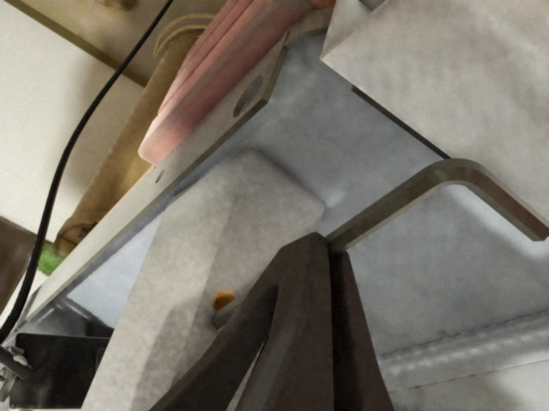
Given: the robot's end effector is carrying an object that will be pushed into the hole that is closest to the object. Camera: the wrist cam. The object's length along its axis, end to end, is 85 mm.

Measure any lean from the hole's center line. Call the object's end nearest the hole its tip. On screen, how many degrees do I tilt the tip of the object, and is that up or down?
9°, up
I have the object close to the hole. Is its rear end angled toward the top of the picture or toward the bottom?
Top
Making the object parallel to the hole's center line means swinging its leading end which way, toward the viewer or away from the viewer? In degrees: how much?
Away, 6 degrees
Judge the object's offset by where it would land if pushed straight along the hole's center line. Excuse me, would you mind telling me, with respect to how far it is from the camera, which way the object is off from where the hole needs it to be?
Too near the camera
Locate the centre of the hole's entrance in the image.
(227, 305)
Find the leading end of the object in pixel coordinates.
(218, 322)
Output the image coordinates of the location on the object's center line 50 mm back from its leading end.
(346, 239)
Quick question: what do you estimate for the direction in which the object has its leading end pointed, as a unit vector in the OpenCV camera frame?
[-0.64, 0.50, 0.58]
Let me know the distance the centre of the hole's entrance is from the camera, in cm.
17.5 cm
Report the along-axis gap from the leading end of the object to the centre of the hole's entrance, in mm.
0.6 mm
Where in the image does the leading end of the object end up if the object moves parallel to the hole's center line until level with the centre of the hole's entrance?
(217, 322)
